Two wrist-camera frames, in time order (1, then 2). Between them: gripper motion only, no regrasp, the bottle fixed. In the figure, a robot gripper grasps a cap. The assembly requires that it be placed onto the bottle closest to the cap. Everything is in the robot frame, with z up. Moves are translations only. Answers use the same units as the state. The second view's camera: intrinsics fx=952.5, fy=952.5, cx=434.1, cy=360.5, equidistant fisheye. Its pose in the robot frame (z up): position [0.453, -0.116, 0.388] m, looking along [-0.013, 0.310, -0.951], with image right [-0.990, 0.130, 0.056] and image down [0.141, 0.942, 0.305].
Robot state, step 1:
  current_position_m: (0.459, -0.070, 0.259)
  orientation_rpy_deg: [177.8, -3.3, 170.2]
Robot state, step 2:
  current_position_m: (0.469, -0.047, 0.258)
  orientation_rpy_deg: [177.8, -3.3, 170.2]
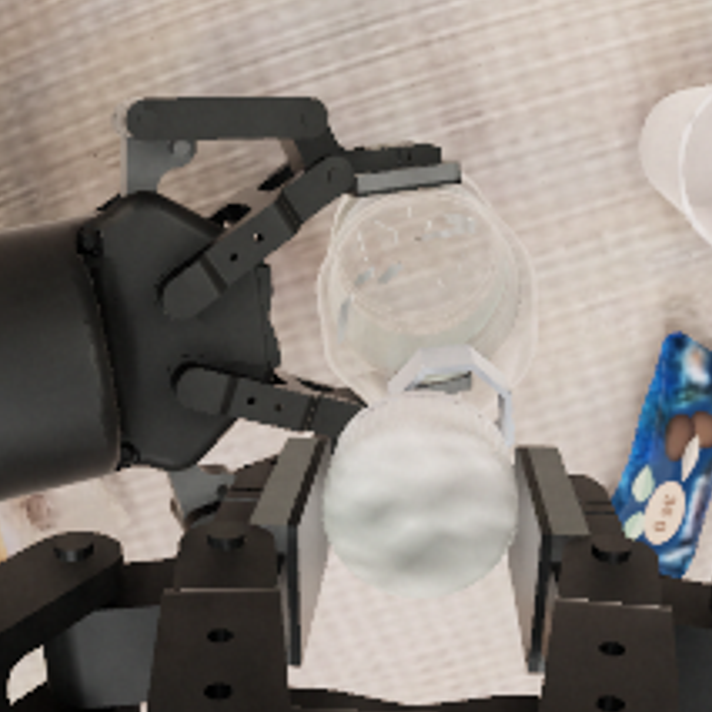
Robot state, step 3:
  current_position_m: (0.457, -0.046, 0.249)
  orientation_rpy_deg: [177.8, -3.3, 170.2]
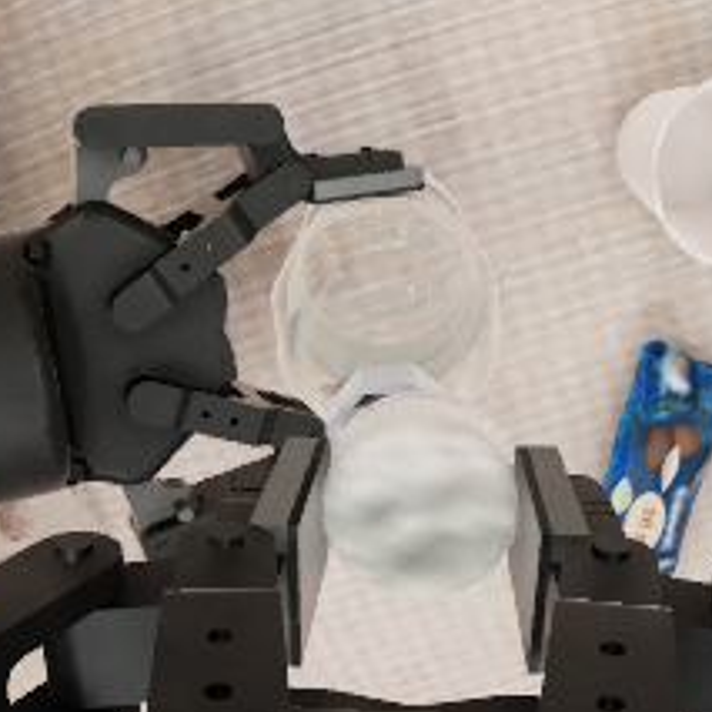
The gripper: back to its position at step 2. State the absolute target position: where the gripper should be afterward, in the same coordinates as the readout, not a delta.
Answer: (0.469, -0.047, 0.258)
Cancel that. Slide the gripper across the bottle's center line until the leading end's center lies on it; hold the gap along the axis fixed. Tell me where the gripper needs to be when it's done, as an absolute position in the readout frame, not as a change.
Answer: (0.462, -0.045, 0.249)
